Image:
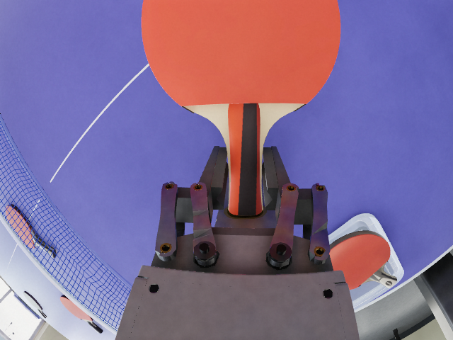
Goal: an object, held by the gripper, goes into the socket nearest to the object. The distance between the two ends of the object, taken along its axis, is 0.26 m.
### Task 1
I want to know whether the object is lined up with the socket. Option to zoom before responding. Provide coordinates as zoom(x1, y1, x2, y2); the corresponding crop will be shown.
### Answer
zoom(160, 80, 340, 260)
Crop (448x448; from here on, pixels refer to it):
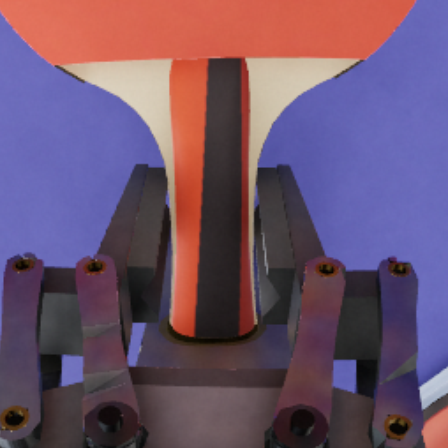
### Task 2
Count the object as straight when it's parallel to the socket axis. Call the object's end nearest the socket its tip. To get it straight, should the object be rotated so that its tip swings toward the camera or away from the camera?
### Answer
Toward the camera
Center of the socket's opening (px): (212, 325)
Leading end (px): (213, 320)
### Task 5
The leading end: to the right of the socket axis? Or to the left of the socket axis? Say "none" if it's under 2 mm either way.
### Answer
none
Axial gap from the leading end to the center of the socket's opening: 2.2 mm
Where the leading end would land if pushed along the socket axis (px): (213, 325)
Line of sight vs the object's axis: 52°
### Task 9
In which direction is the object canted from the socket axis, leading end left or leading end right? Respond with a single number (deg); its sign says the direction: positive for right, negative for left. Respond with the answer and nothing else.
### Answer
-1
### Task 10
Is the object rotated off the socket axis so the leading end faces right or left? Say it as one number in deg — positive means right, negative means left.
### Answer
-1
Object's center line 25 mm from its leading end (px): (213, 267)
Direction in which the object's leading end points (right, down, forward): [0.05, 0.89, 0.46]
